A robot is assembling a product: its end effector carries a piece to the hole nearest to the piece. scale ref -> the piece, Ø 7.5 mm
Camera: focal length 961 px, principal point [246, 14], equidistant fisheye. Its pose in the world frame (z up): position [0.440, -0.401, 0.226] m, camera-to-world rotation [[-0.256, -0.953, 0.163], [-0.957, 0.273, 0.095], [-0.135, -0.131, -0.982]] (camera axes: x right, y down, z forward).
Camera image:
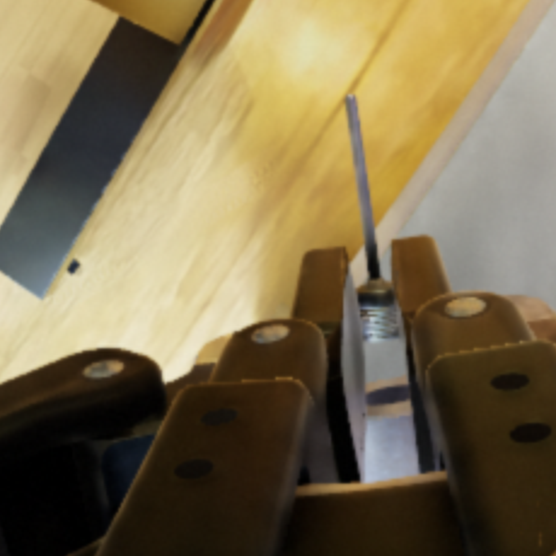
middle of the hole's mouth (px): [391, 394]
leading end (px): [382, 336]
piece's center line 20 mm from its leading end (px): [366, 211]
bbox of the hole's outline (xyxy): [357, 384, 425, 405]
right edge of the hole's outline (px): [425, 389]
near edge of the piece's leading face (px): [383, 342]
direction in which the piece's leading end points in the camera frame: [0.14, 0.98, -0.11]
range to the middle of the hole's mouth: 16.0 cm
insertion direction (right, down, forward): [0.16, 0.98, -0.15]
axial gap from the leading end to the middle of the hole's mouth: 11.1 mm
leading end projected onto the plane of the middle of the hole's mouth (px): [392, 403]
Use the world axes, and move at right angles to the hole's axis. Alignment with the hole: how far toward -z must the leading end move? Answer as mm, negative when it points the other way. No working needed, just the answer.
+5.3
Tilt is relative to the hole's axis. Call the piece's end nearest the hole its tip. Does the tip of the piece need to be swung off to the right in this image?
Yes.
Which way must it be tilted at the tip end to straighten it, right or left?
right
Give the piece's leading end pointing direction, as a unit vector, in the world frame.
[-0.99, 0.13, -0.04]
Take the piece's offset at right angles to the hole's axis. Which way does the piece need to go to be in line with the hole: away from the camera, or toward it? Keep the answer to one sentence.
It needs to go away from the camera.
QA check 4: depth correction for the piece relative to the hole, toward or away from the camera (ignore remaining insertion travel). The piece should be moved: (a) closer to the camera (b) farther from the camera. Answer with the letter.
b
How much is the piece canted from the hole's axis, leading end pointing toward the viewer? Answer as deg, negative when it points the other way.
-3
